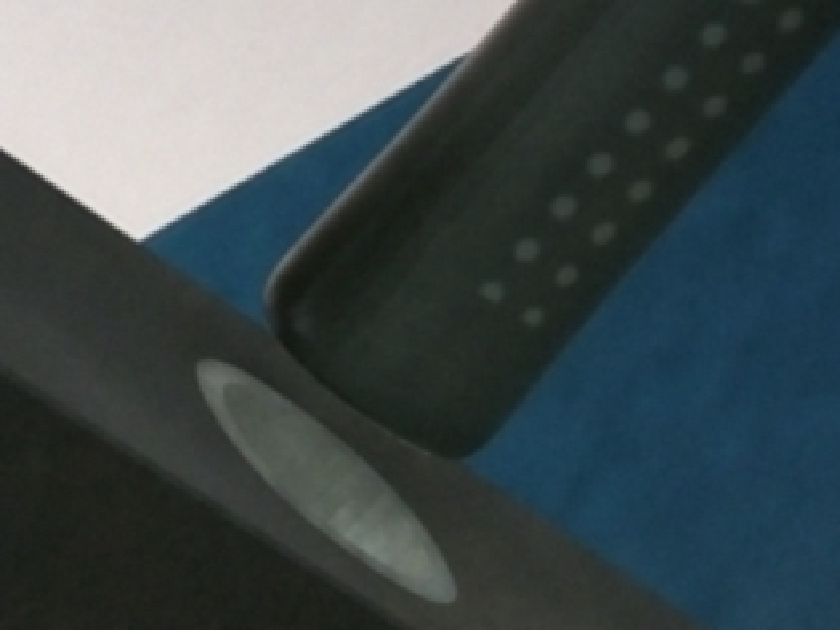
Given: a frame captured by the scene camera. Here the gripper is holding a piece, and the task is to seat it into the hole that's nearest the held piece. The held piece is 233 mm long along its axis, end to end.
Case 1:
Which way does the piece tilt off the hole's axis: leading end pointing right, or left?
right
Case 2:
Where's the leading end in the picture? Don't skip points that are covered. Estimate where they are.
(357, 384)
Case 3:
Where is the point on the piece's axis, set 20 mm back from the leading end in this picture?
(512, 207)
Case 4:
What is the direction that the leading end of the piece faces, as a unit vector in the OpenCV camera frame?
[-0.65, 0.71, 0.28]
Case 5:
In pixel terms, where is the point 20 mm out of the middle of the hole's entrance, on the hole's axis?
(492, 316)
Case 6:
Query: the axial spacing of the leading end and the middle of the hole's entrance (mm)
8.0
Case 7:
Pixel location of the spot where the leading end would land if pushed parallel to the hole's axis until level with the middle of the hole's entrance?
(292, 450)
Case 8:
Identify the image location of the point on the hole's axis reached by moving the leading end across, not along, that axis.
(393, 415)
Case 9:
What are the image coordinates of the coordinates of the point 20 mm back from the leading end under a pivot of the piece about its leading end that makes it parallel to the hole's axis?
(523, 217)
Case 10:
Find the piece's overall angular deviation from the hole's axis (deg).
4
